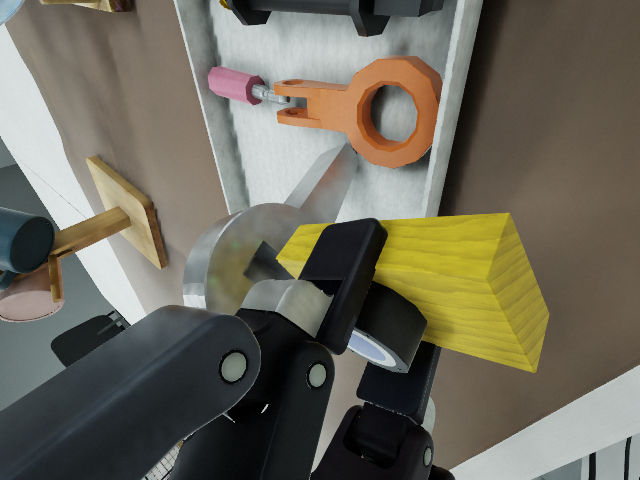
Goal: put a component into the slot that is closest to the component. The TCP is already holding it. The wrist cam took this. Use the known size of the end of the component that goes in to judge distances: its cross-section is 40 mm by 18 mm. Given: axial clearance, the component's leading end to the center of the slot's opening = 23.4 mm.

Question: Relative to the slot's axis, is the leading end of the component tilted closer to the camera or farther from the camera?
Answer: farther
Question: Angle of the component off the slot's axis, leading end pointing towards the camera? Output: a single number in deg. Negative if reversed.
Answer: -2
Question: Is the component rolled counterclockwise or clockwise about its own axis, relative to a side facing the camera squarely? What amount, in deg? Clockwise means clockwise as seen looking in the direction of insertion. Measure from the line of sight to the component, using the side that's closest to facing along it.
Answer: clockwise, 32°
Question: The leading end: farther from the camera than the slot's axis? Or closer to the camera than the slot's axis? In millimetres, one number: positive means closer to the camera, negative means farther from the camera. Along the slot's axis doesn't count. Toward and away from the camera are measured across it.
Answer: -0.3
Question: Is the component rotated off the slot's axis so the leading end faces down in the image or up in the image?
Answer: up
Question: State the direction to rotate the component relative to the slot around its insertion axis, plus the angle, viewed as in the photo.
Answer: counterclockwise, 3°
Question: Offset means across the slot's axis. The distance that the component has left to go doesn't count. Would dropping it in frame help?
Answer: Yes
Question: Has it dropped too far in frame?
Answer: No
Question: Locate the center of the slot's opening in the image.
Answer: (284, 281)
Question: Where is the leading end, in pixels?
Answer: (317, 272)
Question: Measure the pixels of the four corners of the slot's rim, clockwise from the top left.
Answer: (263, 240), (318, 288), (303, 320), (242, 274)
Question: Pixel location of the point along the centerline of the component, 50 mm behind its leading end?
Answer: (424, 286)
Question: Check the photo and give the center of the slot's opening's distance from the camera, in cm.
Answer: 14.9 cm
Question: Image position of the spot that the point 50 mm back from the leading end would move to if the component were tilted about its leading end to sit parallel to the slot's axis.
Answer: (427, 265)
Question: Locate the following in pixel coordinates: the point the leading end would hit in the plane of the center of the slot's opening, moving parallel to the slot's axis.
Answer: (284, 274)
